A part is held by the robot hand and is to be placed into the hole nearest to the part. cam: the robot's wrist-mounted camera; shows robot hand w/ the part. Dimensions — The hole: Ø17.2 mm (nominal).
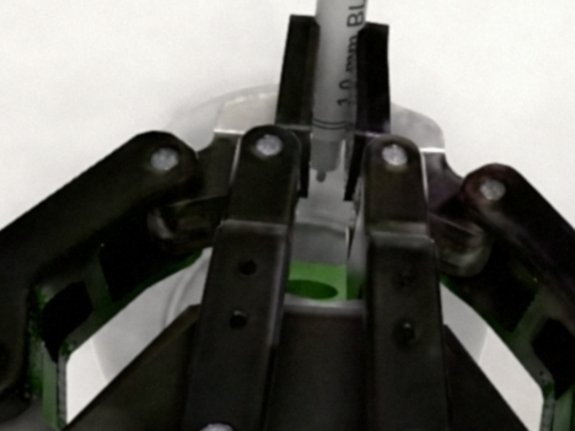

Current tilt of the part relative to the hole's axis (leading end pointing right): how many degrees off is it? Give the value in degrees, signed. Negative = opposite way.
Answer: 0.0
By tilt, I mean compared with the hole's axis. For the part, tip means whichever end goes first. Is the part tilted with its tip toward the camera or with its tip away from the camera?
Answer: It's tilted 27.1° with its tip away from the camera.
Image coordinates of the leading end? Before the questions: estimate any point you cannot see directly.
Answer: (320, 181)
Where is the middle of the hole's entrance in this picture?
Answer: (307, 289)
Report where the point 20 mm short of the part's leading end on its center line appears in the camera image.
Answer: (328, 116)
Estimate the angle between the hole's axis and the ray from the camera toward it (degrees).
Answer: 72.4
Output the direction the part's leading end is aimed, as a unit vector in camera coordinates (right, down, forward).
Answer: [-0.13, 0.78, 0.62]
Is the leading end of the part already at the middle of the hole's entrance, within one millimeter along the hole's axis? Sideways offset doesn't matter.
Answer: No
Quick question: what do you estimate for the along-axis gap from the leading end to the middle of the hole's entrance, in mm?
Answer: 30.0
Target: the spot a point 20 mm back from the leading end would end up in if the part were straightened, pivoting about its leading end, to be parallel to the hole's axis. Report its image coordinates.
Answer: (329, 106)
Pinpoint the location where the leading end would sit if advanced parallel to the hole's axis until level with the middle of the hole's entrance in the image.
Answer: (307, 288)
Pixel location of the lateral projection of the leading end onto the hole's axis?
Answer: (320, 181)
